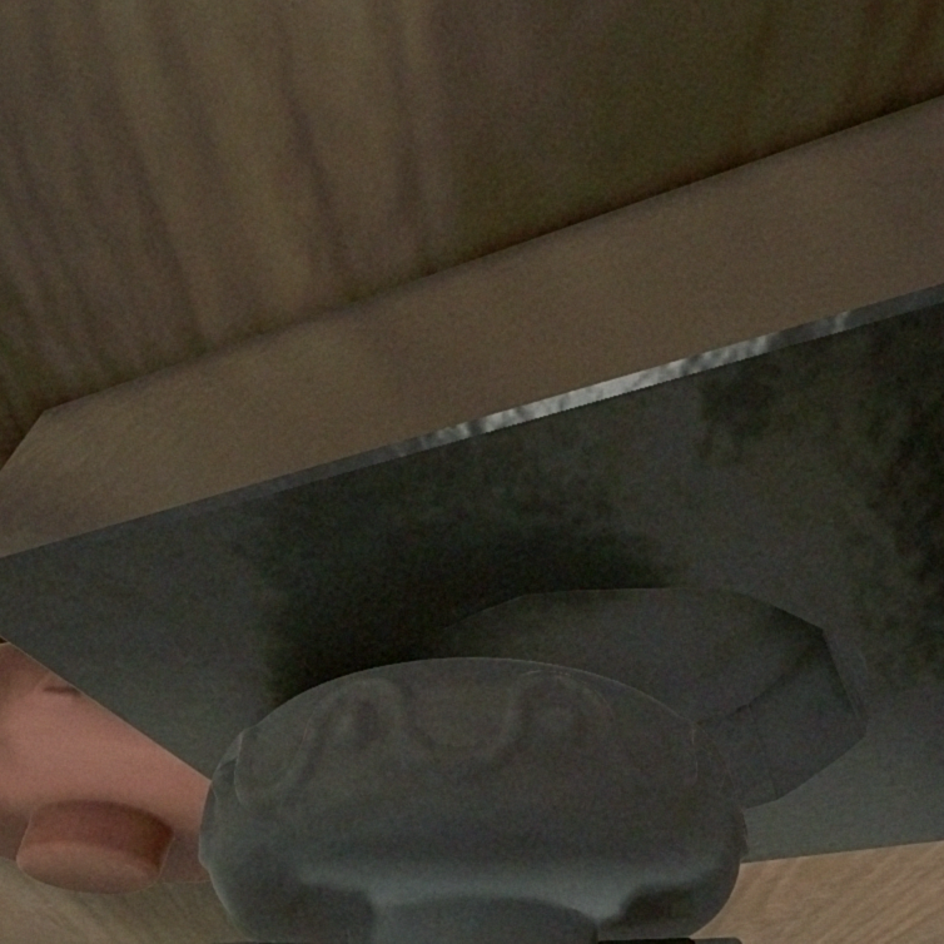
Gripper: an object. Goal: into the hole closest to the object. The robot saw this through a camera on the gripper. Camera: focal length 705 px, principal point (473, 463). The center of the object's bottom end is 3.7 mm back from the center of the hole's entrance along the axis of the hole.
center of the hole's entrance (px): (603, 740)
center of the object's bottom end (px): (473, 766)
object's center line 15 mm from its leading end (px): (473, 900)
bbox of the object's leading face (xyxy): [251, 646, 695, 844]
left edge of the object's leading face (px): (261, 774)
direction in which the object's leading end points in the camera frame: [0.00, -0.68, 0.73]
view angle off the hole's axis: 64.4°
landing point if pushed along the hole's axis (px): (474, 738)
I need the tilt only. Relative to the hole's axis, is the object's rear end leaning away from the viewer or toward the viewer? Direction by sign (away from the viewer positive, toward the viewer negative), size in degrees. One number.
0.5
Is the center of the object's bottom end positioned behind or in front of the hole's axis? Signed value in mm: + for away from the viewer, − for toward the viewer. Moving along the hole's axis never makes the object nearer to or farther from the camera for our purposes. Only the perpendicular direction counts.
-1.9
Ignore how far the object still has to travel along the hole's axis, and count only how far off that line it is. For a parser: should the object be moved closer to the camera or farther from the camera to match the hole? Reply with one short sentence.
It should be moved farther from the camera.
